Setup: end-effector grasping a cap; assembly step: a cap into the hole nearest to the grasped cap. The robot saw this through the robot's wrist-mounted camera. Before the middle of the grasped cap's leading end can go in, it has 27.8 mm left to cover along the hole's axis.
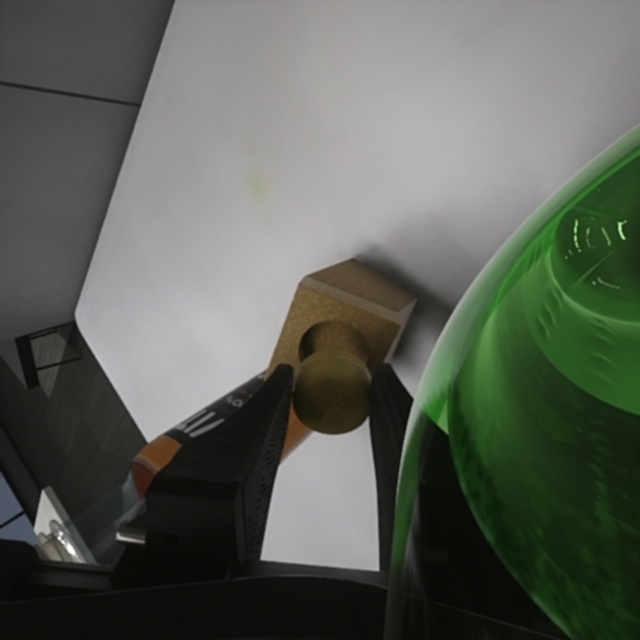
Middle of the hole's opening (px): (332, 353)
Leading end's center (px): (332, 380)
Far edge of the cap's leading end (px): (327, 408)
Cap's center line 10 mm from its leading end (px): (332, 396)
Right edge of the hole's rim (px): (367, 359)
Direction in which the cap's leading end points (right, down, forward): [0.07, -0.47, 0.88]
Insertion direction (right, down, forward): [0.12, -0.32, 0.94]
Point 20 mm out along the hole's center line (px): (329, 371)
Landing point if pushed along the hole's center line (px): (337, 353)
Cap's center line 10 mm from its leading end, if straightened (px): (330, 392)
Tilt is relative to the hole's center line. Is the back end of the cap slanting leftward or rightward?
It slants rightward.
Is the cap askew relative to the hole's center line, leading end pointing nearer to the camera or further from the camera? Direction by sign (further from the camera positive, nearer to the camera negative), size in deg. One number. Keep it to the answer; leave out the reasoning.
-9
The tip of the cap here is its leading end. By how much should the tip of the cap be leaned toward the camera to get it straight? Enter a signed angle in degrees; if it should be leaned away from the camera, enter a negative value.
-9°
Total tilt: 10 deg
